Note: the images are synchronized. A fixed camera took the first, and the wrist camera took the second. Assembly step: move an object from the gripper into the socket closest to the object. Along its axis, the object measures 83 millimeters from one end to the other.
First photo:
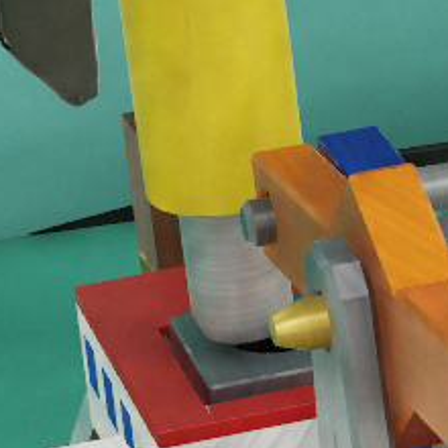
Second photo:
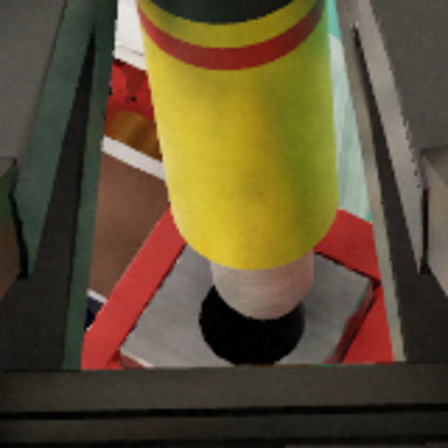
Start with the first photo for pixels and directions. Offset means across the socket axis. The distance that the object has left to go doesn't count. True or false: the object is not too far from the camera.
True
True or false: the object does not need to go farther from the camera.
False
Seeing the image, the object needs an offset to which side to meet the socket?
The right
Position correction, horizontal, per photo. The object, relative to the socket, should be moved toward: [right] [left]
Right
